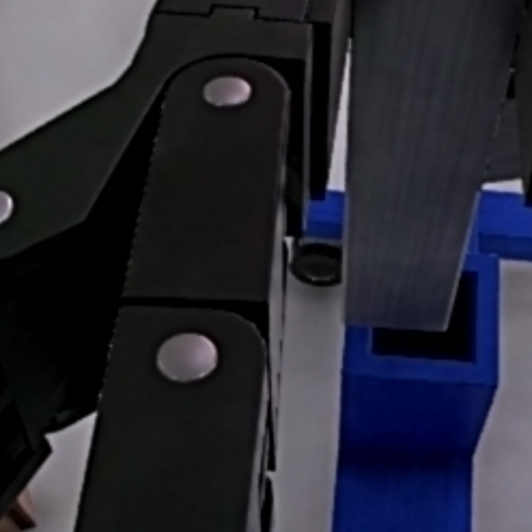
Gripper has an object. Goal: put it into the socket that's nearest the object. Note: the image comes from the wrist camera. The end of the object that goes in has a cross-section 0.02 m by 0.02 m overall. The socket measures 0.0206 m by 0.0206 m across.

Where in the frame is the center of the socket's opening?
[423, 312]
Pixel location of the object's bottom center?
[395, 283]
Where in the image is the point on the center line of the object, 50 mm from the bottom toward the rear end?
[415, 132]
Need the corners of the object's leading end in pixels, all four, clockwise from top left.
[347, 234], [448, 241], [446, 333], [340, 326]
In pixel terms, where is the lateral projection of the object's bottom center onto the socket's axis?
[431, 266]
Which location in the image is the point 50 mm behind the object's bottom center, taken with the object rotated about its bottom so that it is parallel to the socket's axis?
[417, 112]
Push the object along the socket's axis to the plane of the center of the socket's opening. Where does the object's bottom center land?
[390, 328]
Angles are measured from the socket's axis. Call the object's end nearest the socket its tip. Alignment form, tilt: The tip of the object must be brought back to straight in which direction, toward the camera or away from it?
The tip must be brought back 4° toward the camera.
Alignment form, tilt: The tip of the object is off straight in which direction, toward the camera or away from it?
The tip is off straight by 4° away from the camera.
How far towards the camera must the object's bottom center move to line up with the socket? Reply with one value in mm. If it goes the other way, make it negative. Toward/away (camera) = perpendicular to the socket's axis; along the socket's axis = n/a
-4.9
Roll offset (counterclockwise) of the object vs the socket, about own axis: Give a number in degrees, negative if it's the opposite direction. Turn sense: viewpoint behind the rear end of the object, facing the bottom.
1
